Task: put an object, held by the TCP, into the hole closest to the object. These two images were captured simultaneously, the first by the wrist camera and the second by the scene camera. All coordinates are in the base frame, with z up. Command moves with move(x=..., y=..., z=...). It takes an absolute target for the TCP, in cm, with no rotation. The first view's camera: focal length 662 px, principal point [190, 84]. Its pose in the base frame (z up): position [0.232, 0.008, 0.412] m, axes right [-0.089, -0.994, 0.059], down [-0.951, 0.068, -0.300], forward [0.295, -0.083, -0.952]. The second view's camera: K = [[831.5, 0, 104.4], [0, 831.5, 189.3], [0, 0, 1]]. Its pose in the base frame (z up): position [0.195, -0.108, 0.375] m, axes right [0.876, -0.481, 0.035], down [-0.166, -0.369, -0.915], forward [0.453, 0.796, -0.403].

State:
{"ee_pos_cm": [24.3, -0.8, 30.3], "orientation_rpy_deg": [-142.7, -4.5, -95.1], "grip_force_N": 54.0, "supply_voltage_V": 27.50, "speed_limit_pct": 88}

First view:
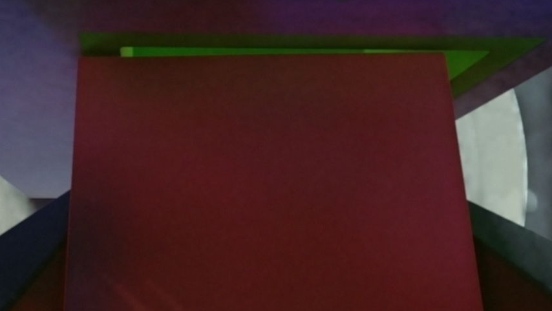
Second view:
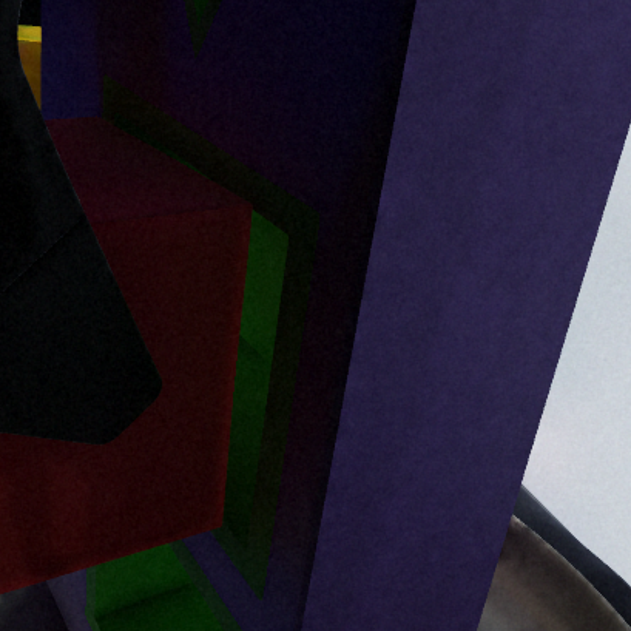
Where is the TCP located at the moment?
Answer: [24.3, -0.8, 30.3]
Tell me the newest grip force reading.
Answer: 54.0 N
